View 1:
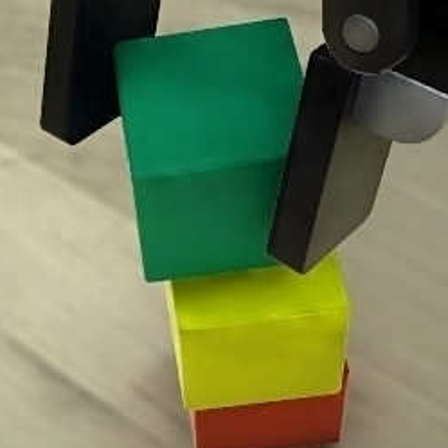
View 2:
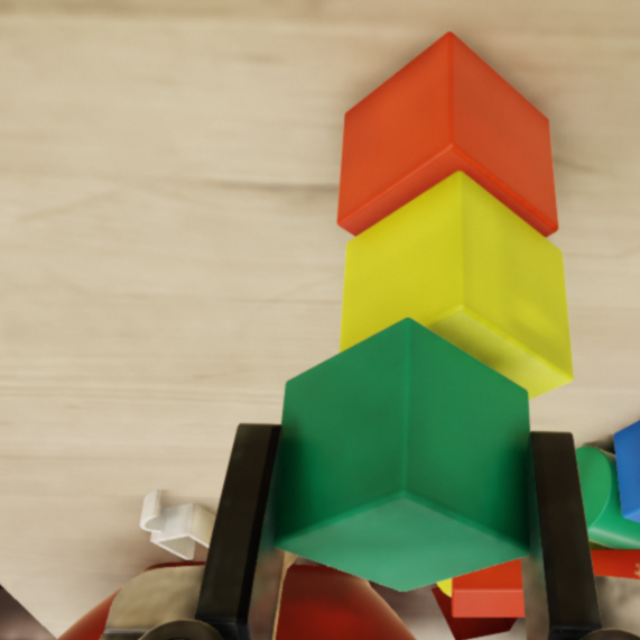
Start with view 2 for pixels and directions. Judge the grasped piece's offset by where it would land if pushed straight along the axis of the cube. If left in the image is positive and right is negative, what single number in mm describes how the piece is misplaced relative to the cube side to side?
+8.3 mm

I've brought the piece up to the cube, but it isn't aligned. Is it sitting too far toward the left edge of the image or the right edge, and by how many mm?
The left edge, 8.3 mm

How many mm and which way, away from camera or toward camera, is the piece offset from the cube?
2.8 mm toward the camera.

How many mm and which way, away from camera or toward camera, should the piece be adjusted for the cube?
2.8 mm away from the camera.
